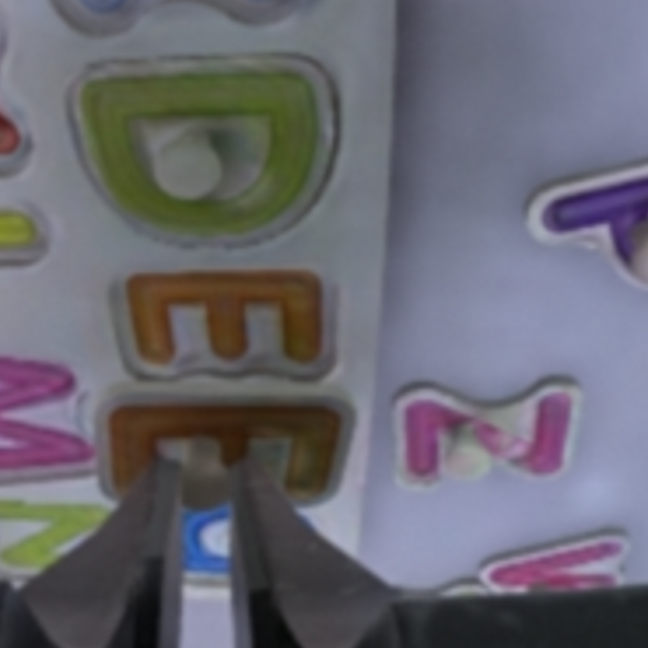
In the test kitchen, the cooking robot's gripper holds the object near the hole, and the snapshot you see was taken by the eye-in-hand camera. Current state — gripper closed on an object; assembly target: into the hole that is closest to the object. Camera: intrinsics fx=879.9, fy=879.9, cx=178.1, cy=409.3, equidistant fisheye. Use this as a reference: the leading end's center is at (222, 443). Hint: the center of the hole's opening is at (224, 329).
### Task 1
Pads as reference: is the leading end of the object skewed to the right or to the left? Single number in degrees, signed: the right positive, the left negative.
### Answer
0
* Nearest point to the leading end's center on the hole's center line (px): (211, 444)

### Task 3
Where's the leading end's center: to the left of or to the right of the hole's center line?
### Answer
Right

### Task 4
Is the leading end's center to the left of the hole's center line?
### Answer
No
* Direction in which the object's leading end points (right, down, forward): [0.01, -0.73, 0.69]

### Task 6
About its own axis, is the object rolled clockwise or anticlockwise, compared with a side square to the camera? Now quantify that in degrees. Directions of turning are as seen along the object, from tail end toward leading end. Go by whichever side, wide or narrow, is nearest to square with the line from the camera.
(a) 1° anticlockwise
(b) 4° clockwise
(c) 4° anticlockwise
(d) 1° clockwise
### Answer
b
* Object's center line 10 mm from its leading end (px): (224, 487)

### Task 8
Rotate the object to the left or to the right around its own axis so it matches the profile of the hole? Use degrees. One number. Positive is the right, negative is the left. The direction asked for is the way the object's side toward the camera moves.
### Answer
-8

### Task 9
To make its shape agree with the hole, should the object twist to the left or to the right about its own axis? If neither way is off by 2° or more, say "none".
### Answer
Left

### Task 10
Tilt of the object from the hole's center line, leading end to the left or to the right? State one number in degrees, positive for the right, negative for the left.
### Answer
-6

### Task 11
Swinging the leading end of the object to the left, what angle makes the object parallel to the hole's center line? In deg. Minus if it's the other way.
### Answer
-6
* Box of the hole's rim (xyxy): [108, 265, 337, 385]
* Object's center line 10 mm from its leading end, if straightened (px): (218, 487)
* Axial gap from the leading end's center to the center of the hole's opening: 31.1 mm
